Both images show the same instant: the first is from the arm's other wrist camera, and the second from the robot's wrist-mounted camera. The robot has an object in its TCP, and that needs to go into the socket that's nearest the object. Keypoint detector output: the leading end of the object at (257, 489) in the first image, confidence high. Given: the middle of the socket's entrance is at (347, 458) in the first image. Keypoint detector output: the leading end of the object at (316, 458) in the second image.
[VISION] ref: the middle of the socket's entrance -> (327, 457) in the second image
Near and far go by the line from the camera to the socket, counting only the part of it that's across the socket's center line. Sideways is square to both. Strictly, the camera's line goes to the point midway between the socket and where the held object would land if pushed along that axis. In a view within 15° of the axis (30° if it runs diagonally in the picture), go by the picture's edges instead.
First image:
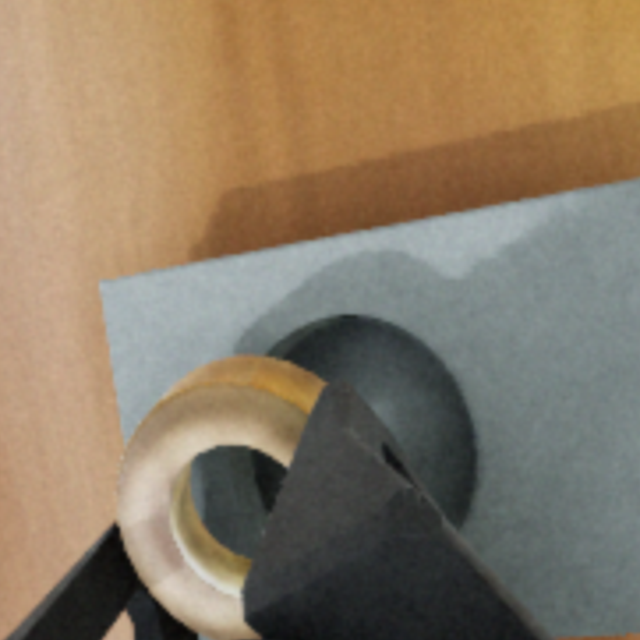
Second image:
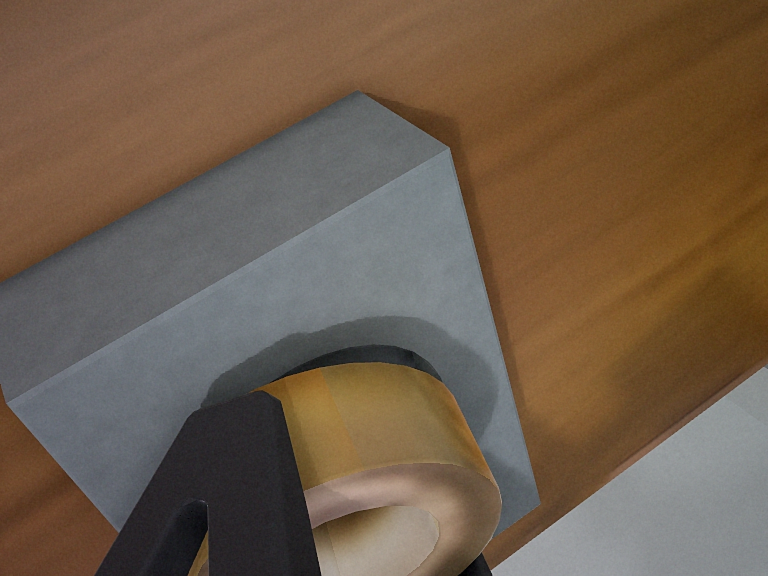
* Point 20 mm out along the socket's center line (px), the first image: (312, 471)
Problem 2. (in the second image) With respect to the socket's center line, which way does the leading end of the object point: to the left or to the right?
Right
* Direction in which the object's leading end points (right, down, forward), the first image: [0.18, -0.37, 0.91]
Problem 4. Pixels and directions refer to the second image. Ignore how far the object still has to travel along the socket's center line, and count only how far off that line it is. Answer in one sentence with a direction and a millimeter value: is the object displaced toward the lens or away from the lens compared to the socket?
It is displaced 13.6 mm toward the lens.
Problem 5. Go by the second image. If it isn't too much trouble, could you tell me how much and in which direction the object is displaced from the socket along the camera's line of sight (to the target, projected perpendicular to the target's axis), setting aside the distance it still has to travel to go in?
13.6 mm toward the camera
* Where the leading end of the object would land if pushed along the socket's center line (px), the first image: (278, 482)
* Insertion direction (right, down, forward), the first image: [0.32, -0.14, 0.93]
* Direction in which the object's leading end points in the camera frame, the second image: [-0.30, -0.65, 0.70]
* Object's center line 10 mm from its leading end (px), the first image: (244, 511)
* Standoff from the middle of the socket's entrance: 10.7 mm
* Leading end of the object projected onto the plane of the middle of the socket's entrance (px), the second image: (288, 418)
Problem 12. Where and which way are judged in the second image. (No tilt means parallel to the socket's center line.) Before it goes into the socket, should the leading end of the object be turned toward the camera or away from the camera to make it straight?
away
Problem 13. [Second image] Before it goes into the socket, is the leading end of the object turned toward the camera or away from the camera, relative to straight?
toward
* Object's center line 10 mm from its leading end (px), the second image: (332, 513)
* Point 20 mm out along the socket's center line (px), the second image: (383, 535)
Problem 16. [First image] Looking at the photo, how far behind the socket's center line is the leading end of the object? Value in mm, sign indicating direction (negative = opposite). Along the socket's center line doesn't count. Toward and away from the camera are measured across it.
13.7
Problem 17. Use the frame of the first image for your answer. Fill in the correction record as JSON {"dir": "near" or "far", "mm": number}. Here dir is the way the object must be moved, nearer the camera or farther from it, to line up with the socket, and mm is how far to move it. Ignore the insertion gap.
{"dir": "near", "mm": 13.7}
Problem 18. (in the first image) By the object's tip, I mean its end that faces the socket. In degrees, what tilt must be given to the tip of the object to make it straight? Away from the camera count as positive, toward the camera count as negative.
-3°
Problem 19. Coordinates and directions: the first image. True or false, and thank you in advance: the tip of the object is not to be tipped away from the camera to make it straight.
True
